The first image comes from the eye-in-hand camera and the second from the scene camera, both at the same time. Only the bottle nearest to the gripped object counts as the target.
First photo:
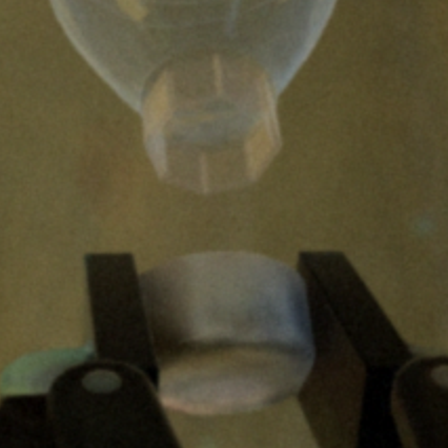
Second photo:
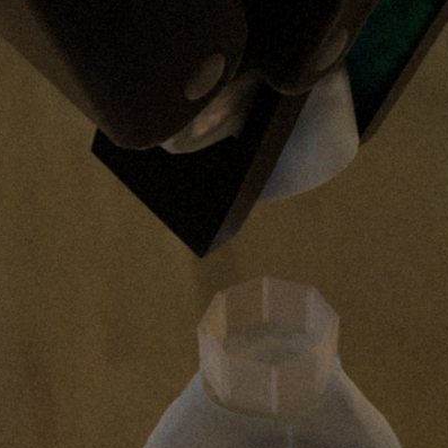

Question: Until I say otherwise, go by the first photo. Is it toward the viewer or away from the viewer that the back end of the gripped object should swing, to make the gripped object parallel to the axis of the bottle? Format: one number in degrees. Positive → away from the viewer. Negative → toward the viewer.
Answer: -13

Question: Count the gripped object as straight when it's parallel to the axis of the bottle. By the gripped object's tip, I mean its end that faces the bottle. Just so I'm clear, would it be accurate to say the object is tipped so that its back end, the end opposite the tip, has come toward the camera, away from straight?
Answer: No

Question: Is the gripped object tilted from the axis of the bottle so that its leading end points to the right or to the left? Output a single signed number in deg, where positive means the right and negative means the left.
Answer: 0

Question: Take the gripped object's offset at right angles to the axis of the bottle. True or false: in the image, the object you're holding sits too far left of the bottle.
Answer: True

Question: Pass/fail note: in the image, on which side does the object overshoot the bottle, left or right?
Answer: Left

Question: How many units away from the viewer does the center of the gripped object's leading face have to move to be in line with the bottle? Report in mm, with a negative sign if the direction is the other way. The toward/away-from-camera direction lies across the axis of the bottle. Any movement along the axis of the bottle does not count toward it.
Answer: -2.3

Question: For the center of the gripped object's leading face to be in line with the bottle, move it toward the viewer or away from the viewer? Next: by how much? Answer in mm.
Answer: Toward, 2.3 mm
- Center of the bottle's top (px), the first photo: (212, 146)
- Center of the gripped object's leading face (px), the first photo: (213, 294)
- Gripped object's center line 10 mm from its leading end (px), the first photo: (218, 355)
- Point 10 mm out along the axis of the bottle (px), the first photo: (216, 188)
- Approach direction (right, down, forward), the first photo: [0.01, -0.73, 0.68]
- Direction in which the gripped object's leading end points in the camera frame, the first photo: [-0.02, -0.86, 0.51]
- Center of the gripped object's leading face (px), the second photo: (264, 158)
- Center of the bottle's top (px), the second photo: (270, 321)
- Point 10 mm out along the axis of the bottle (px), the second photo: (270, 276)
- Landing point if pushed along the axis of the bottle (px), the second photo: (264, 308)
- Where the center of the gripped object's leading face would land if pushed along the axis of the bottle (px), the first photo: (200, 157)

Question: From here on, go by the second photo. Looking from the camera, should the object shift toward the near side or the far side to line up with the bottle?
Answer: Near side

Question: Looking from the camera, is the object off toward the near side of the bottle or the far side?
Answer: Far side
